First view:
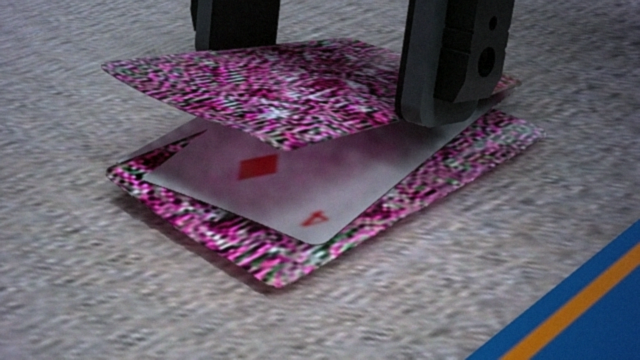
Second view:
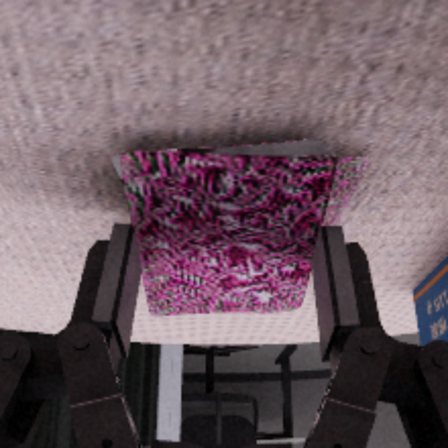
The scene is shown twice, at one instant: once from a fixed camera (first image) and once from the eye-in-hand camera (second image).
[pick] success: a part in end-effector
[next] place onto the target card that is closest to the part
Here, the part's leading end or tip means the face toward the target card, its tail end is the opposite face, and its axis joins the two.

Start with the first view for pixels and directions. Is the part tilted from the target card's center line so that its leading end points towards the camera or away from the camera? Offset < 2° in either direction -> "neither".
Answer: towards
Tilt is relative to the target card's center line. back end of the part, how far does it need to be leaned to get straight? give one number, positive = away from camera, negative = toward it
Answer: -8°
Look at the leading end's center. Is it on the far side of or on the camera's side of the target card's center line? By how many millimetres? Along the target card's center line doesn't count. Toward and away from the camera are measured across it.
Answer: far side, 0.6 mm
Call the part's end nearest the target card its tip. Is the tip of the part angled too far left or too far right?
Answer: Too far left
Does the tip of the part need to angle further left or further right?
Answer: Further right
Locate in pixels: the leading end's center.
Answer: (324, 86)
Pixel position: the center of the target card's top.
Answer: (327, 121)
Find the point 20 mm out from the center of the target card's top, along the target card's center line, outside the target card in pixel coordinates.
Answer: (324, 42)
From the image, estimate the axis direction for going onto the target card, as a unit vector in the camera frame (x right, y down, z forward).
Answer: [0.04, 0.87, 0.49]
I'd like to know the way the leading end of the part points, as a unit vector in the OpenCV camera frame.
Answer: [-0.11, 0.93, 0.35]
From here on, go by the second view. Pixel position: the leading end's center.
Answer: (228, 246)
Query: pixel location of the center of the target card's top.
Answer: (230, 222)
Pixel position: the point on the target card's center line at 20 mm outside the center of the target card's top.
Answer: (231, 279)
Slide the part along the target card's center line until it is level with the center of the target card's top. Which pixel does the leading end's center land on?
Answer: (228, 222)
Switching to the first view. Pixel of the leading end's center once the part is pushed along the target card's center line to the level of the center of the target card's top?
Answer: (325, 120)
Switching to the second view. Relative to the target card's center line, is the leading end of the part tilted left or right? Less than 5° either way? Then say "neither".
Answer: neither
